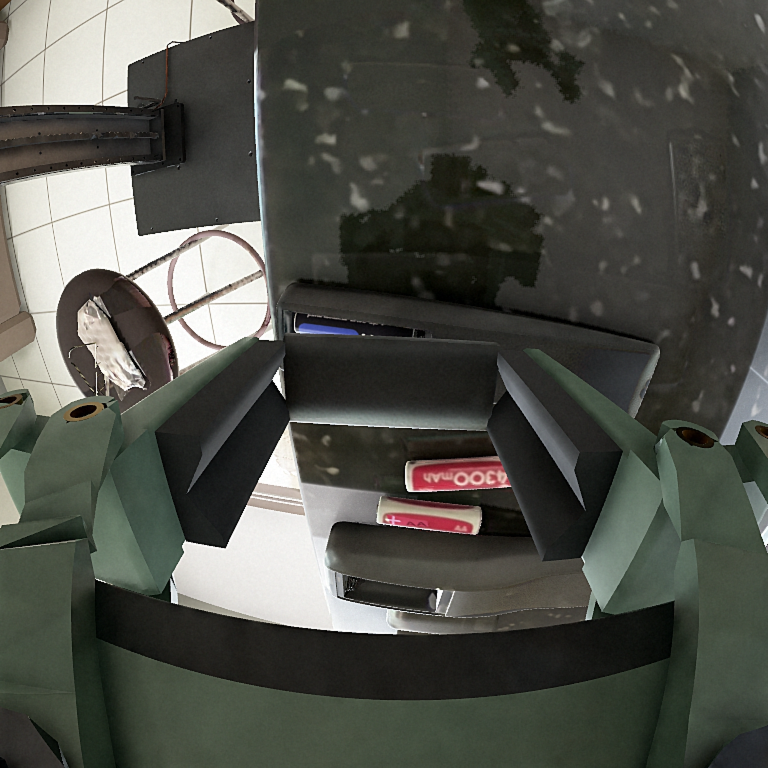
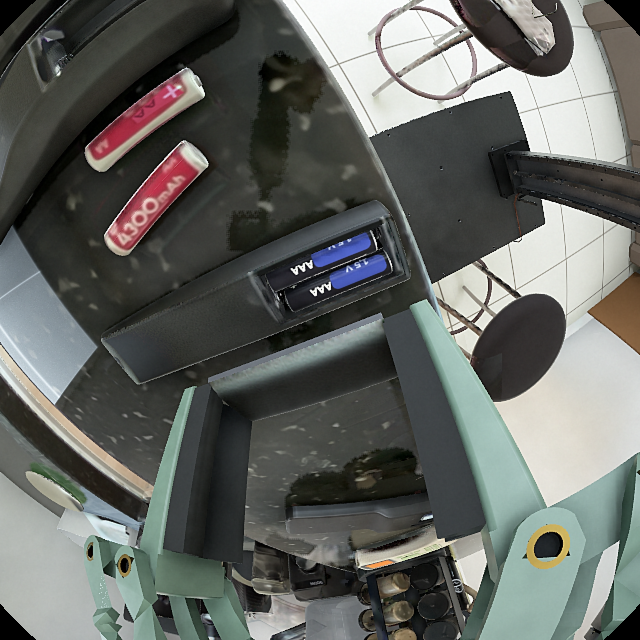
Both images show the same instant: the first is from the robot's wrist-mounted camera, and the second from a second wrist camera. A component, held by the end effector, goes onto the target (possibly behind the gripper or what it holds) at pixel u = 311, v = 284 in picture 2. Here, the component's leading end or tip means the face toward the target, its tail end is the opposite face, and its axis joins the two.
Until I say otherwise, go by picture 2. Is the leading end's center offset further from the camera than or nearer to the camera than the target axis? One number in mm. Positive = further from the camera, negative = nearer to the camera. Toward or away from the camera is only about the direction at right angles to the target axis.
+12
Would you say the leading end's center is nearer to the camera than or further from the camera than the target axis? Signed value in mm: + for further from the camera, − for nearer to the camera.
+12
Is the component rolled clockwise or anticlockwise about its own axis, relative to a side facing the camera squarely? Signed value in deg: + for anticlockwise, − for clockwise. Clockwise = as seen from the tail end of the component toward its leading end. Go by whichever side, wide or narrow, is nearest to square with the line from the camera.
+27
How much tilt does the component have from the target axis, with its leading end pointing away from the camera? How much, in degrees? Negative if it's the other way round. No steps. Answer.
-10
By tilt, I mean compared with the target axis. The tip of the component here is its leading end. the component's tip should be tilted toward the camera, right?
no
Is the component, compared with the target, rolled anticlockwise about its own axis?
yes
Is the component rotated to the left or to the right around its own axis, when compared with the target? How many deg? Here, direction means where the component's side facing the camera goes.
left, 4°
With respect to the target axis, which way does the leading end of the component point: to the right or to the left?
right
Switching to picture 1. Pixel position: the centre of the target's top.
[376, 353]
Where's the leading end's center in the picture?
[390, 382]
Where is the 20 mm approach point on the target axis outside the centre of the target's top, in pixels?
[365, 380]
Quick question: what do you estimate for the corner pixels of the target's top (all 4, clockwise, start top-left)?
[275, 301], [492, 332], [475, 404], [277, 372]
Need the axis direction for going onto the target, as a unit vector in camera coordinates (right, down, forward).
[0.15, -0.49, 0.86]
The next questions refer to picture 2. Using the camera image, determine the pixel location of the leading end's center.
[305, 375]
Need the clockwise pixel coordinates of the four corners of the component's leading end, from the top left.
[208, 377], [381, 312], [404, 369], [254, 417]
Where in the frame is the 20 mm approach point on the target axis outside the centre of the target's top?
[315, 309]
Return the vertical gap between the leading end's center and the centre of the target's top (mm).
36 mm
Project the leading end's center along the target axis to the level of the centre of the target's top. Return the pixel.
[300, 315]
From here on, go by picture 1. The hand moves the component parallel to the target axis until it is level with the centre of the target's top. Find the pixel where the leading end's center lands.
[405, 330]
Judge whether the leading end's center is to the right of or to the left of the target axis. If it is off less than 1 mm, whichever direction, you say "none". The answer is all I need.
right
